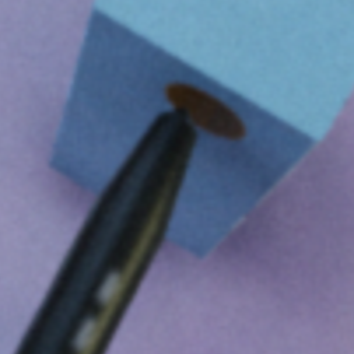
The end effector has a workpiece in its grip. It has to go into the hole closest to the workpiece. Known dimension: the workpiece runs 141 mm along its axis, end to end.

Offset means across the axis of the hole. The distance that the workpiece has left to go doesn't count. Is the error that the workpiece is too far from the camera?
No
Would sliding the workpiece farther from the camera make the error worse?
No
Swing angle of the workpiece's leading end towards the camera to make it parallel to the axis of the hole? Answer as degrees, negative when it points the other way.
-3
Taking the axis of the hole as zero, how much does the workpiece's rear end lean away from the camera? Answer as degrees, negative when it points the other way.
+3
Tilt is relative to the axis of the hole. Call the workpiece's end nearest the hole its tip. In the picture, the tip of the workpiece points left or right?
left
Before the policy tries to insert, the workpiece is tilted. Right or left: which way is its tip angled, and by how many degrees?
Left, 5 degrees
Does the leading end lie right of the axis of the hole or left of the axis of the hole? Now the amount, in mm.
2 mm left
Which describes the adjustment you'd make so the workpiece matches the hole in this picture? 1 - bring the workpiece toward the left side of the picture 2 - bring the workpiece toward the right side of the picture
2
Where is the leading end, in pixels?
(187, 106)
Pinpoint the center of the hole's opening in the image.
(204, 111)
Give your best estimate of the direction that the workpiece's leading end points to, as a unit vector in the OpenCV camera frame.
[0.46, -0.88, 0.09]
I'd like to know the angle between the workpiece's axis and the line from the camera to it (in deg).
74
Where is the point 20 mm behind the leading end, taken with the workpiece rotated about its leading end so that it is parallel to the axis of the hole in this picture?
(107, 233)
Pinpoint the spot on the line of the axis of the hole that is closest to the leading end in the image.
(199, 120)
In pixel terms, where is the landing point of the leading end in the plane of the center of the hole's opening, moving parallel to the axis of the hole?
(192, 97)
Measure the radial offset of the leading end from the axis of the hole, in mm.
3
